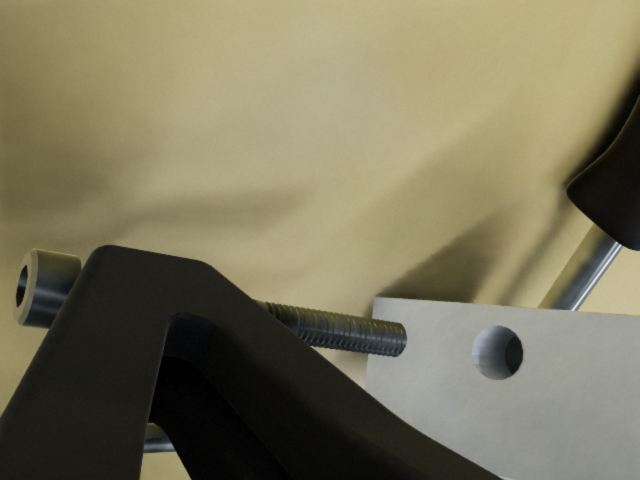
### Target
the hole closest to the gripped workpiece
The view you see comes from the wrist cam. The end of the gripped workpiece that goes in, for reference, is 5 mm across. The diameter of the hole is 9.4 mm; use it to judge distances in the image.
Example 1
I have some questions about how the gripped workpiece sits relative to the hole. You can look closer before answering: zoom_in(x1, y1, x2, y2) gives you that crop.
zoom_in(220, 170, 530, 480)
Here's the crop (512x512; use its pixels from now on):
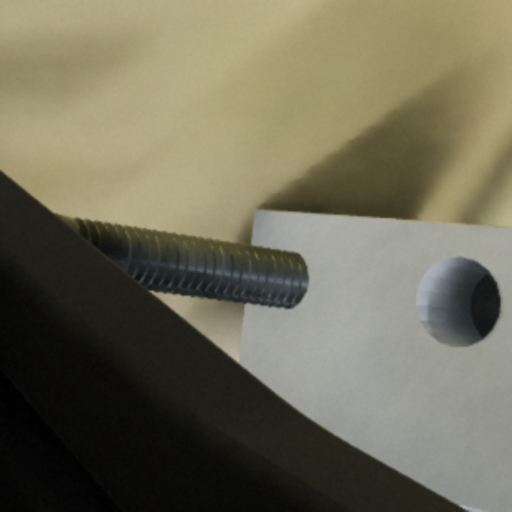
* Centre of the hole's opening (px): (457, 301)
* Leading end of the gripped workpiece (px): (294, 280)
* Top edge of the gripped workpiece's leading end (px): (297, 252)
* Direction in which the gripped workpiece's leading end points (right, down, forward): [0.83, 0.18, 0.53]
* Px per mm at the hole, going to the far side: 9.0
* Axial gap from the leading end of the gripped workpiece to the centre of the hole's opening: 28.8 mm
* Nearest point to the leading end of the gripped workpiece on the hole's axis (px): (314, 284)
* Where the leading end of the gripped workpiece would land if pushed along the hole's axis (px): (439, 298)
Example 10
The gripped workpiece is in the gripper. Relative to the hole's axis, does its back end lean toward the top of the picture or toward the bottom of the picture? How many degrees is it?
Up, 1°
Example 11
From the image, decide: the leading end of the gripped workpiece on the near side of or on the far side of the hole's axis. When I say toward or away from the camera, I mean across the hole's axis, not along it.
Far side
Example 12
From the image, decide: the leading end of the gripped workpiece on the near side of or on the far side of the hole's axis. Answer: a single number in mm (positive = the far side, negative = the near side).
2.1
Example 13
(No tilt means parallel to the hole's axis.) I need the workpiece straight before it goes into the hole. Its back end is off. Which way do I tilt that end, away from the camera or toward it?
Toward the camera.
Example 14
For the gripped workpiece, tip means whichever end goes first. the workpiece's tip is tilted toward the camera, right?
yes
